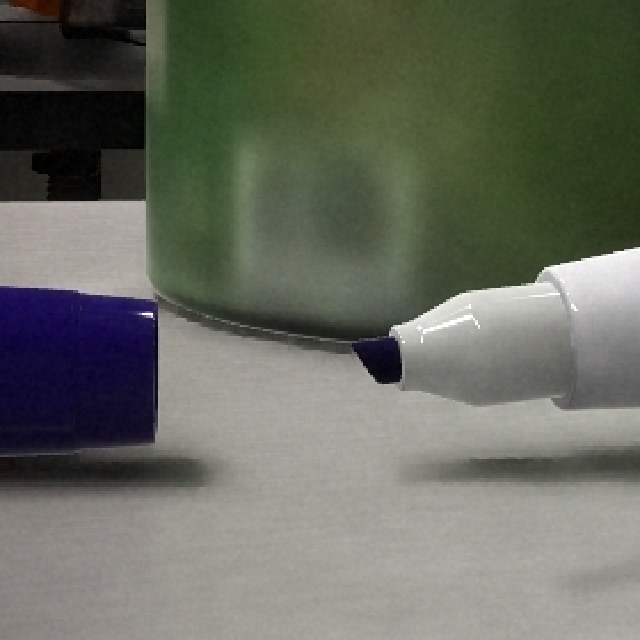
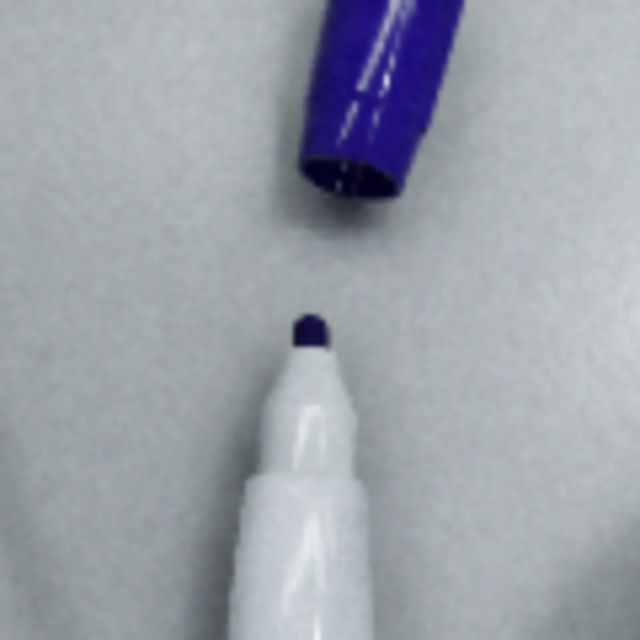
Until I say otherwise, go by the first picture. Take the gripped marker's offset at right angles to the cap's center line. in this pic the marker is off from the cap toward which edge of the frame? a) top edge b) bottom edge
a
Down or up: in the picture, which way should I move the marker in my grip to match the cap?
down
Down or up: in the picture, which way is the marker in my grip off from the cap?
up
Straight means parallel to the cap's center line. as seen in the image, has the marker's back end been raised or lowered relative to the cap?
it's been raised.
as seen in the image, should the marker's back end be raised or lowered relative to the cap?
it should be lowered.
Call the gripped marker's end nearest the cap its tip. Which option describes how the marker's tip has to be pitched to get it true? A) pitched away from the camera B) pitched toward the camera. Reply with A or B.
A
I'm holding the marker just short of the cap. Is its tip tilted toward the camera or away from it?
Toward the camera.
